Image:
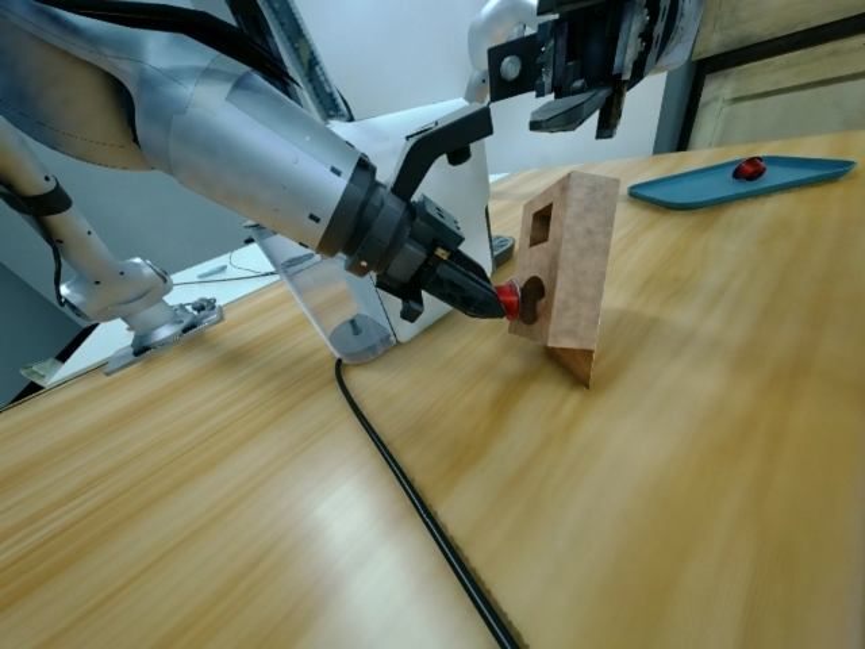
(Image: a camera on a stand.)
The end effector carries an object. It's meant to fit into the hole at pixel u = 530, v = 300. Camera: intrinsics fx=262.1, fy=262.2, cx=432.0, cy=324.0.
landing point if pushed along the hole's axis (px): (515,300)
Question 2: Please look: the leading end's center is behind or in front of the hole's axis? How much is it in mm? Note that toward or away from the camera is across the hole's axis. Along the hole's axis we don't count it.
24.5 mm behind
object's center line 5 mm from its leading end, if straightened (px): (506,299)
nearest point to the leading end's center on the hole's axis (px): (525,300)
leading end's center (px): (511,300)
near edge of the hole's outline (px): (544,302)
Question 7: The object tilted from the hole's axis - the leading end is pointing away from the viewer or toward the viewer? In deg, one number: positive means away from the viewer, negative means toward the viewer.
0
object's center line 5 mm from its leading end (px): (506,300)
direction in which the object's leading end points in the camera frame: [0.99, -0.04, 0.13]
